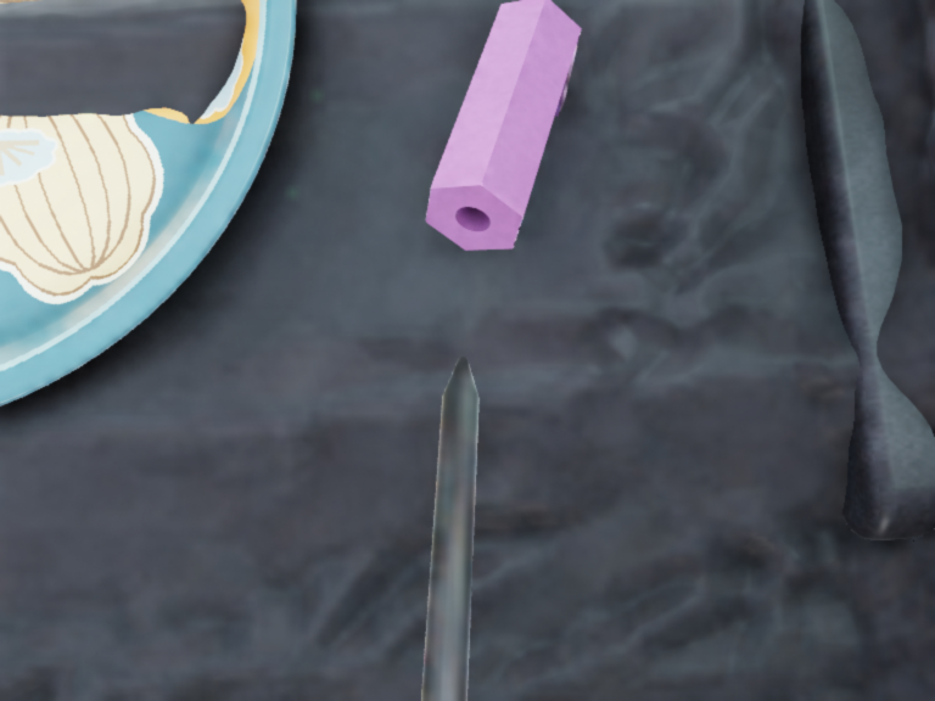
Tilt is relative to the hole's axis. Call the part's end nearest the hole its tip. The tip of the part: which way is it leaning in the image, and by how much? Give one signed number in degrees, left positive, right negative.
11°
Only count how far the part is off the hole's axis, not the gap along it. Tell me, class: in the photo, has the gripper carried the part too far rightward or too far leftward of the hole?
It has carried it too far rightward.
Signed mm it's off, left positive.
-5.5 mm
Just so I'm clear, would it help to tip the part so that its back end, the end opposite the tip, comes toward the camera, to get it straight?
No
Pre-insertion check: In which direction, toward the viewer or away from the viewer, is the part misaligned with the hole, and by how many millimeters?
Toward the viewer, 4.3 mm
